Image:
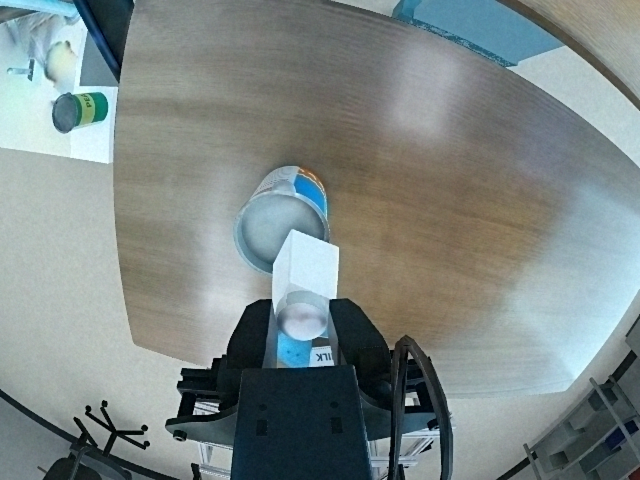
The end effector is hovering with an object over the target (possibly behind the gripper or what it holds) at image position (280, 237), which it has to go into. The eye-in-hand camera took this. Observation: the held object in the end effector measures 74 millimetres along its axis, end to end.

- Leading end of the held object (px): (306, 256)
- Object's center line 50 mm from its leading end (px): (302, 299)
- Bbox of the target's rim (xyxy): [237, 194, 325, 275]
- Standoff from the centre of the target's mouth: 1 mm
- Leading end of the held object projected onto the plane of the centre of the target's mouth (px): (306, 255)
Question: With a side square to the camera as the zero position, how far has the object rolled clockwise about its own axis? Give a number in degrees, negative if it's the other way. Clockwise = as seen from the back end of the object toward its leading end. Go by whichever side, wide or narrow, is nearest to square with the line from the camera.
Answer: 19
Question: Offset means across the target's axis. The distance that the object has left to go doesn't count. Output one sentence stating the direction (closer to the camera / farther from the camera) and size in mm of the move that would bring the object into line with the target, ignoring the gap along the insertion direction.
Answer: Move it 10 mm closer to the camera.
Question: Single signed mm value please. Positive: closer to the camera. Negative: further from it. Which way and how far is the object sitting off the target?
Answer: -10
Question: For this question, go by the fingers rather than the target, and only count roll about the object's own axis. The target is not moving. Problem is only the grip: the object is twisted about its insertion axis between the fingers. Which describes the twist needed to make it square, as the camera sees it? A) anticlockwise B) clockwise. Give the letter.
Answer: A
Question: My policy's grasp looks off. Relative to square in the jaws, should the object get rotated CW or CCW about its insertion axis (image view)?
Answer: CCW
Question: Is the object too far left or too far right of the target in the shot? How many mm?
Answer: Right, 20 mm
